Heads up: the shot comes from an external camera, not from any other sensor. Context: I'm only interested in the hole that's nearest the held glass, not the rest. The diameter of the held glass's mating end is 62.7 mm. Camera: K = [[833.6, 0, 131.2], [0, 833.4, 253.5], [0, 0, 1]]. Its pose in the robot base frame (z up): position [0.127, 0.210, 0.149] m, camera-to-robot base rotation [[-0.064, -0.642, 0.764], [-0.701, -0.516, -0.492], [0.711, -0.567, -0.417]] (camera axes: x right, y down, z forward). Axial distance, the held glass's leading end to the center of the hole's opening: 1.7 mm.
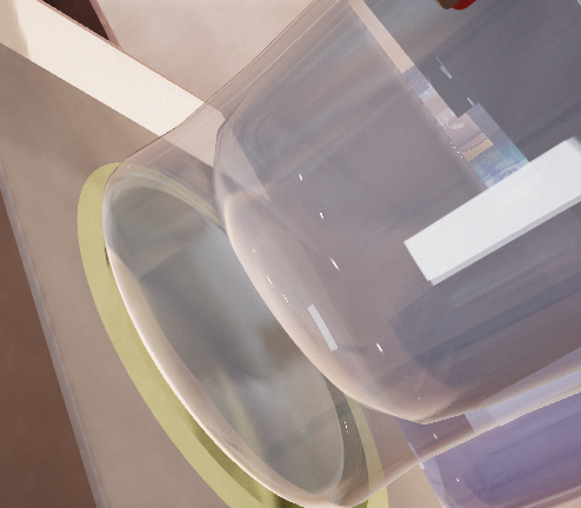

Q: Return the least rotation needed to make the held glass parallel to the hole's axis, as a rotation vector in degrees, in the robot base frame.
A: [-1, 0, 0]

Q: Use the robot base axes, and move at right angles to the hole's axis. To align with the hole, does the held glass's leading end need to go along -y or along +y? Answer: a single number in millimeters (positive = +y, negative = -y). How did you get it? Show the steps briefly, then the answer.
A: Move toward the bottom of the picture ≈ 3.1 mm, along [-0.68, -0.74, 0.00]
Move to the far side ≈ 4.0 mm, along [0.74, -0.68, 0.00]
y: 3.1 × -0.74 + 4.0 × -0.68 = -5.0 mm
Final answer: -5.0

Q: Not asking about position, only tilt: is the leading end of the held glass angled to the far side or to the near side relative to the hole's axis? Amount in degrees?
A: 1° to the near side

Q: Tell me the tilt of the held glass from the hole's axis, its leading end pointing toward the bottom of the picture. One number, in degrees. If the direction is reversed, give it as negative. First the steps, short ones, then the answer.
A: Leading end at [234, 329]
50 mm back along its center line: [524, 134]
If it were straight, that would be at [521, 130]
The difference has a component of 5.8 px toward the bottom of the picture
At about 7.62 px/mm, that's 5.8 / 7.62 = 0.8 mm
Its back end leans asin(0.8 / 50) = 1° that way, so its leading end points toward the top of the picture
Final answer: -1

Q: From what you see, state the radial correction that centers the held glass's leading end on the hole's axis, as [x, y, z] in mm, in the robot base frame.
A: [0.9, -5.0, 0.0]

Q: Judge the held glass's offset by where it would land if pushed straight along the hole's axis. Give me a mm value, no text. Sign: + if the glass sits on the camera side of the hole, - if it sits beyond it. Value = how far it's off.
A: 4.0

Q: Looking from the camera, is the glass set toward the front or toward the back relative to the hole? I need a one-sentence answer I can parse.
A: It is set toward the front.

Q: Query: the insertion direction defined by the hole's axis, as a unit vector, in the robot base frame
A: [0.00, 0.00, -1.00]
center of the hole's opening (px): [245, 345]
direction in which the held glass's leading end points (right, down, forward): [-0.72, 0.56, 0.41]
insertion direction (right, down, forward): [-0.71, 0.57, 0.42]
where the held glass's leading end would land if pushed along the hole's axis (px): [226, 334]
